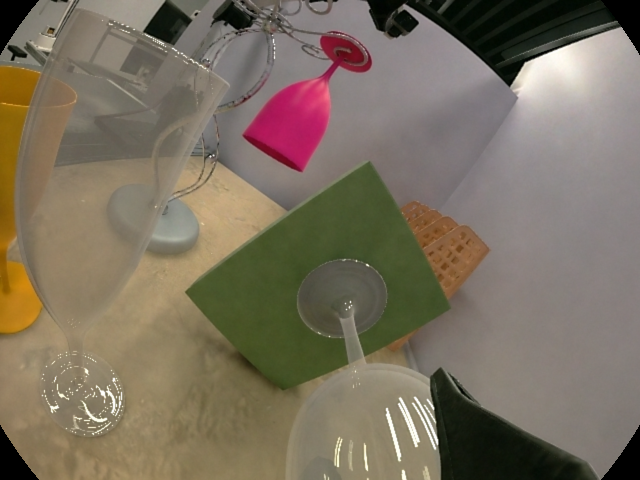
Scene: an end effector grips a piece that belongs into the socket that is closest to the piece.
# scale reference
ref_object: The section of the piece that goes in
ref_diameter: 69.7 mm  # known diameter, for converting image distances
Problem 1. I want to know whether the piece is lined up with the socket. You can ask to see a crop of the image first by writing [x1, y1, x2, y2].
[200, 150, 530, 480]
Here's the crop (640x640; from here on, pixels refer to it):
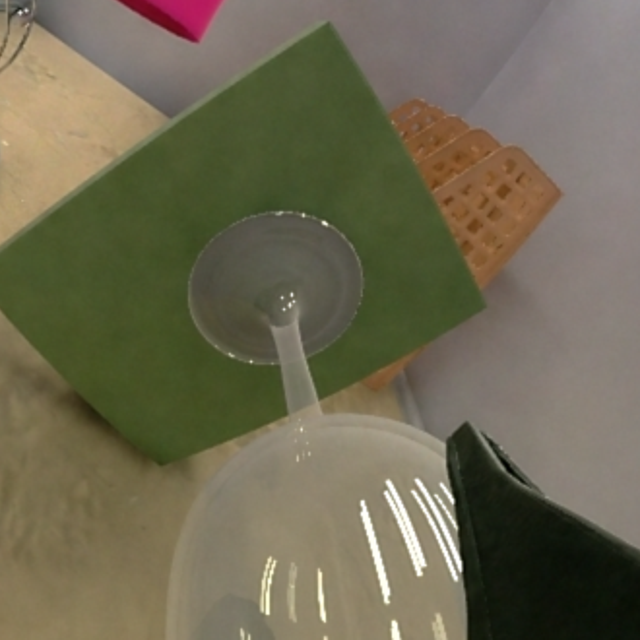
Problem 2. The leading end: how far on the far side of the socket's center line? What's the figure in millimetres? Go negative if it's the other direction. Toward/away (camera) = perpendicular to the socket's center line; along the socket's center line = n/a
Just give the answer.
-4
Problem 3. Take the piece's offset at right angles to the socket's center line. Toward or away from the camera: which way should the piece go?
Away from the camera
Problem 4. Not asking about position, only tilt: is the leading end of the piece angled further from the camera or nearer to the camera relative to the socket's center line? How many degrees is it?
further, 0.8°
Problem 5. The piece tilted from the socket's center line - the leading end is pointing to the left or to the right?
left
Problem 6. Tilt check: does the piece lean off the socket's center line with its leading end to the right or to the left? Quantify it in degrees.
left, 4.5°
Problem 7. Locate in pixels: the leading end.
(276, 292)
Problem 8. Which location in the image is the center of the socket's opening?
(278, 292)
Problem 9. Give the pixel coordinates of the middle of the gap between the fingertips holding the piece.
(375, 564)
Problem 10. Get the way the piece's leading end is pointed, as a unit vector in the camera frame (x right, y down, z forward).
[-0.04, -0.29, 0.96]
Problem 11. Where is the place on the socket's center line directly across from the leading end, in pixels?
(279, 300)
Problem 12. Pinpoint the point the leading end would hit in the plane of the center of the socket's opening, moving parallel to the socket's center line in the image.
(275, 284)
